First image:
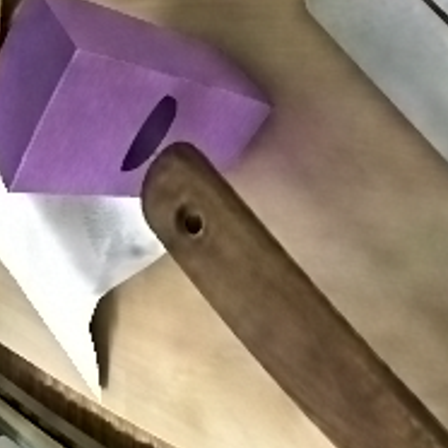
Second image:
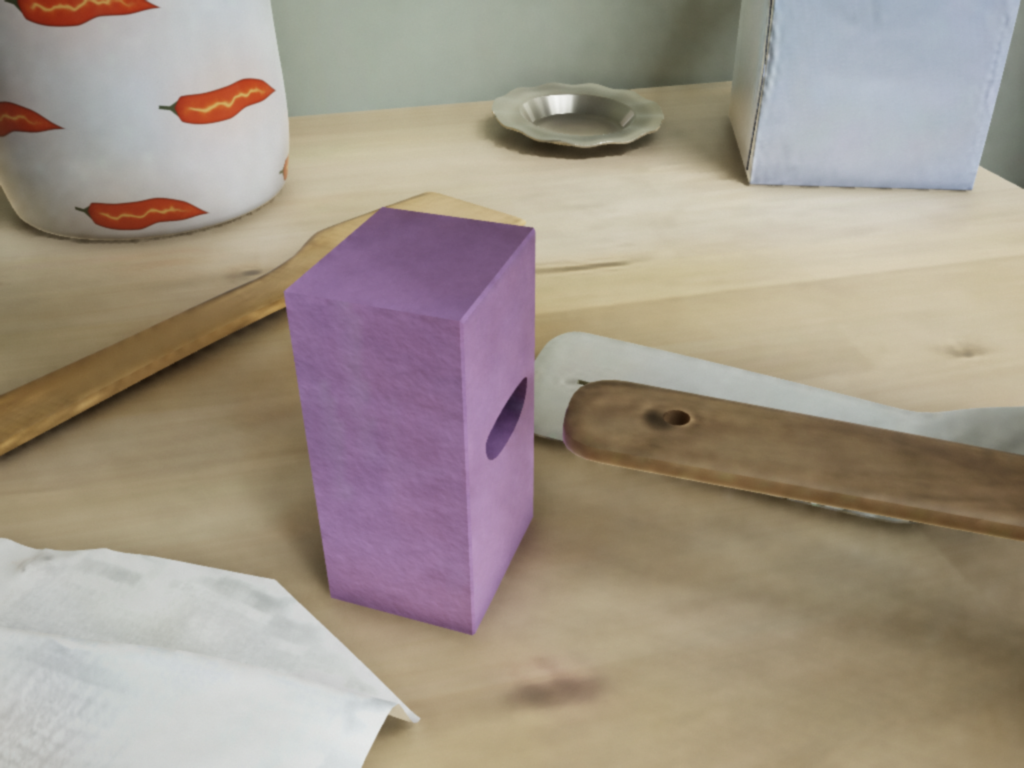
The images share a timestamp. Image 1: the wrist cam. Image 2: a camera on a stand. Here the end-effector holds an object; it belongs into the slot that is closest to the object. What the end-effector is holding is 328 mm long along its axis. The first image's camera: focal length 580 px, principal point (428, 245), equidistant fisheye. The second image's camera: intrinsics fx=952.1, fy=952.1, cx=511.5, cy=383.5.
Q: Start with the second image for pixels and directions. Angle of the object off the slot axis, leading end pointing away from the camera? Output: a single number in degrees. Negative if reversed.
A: -0.5

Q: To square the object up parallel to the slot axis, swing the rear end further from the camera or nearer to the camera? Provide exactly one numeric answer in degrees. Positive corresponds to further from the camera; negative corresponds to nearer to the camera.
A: -0.5

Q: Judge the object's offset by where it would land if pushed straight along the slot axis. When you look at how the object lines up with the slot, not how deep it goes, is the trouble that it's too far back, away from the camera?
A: No

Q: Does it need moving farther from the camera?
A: Yes.

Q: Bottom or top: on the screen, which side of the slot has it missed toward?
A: top

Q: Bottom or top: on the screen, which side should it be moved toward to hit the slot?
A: bottom
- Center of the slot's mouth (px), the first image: (151, 135)
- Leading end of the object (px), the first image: (161, 166)
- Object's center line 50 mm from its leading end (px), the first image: (263, 292)
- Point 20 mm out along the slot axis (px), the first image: (183, 176)
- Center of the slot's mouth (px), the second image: (507, 421)
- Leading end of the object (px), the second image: (569, 416)
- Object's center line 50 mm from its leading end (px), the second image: (792, 459)
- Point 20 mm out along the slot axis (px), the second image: (588, 437)
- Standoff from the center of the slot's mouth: 15.3 mm
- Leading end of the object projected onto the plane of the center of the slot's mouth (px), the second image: (506, 404)
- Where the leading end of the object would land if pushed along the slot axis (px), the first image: (137, 134)
